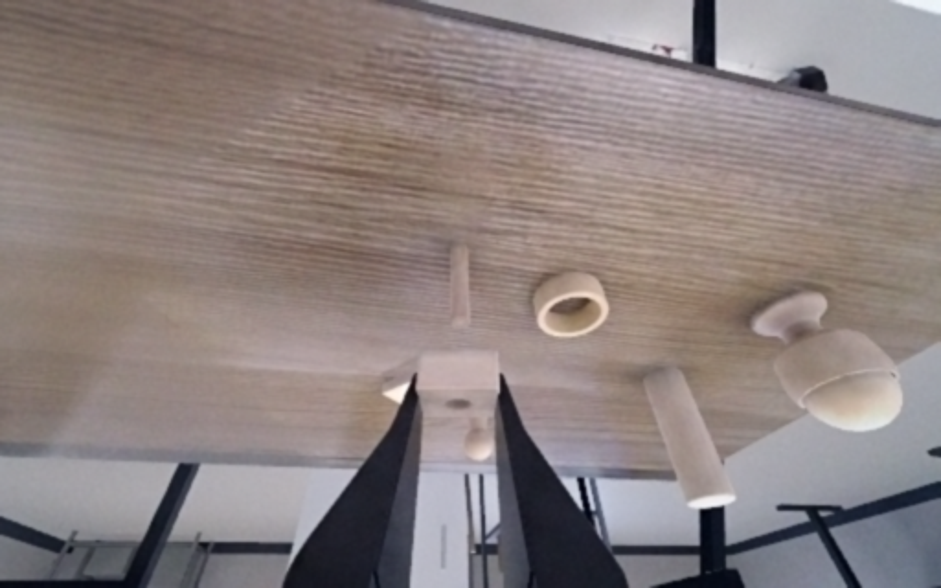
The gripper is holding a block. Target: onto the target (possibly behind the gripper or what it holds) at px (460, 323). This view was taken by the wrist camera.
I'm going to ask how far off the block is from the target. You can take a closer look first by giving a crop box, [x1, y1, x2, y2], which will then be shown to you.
[370, 280, 560, 470]
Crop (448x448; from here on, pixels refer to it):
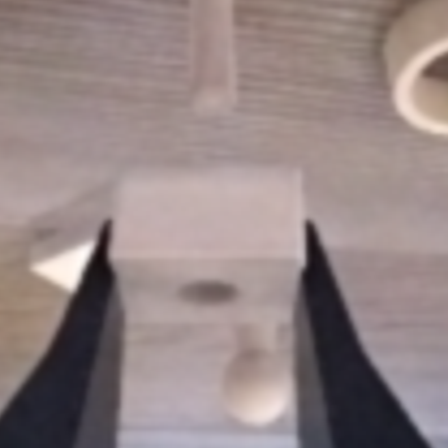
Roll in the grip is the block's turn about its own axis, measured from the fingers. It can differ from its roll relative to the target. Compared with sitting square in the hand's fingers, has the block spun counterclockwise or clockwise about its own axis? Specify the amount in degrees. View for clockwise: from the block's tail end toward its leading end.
0 degrees
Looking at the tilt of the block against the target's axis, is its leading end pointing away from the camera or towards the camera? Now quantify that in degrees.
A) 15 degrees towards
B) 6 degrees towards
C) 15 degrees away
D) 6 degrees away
B
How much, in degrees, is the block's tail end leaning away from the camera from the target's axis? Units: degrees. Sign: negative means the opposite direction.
6
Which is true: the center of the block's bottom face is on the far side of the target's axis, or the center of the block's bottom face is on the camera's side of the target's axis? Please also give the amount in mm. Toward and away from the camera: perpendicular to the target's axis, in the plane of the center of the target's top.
2 mm to the far side
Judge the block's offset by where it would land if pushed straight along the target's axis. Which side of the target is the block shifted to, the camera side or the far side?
The far side, 2 mm.
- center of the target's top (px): (212, 103)
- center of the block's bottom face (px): (209, 205)
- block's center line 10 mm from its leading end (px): (209, 260)
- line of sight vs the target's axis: 51 degrees
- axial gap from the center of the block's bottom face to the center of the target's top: 21 mm
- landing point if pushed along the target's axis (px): (208, 111)
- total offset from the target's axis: 2 mm
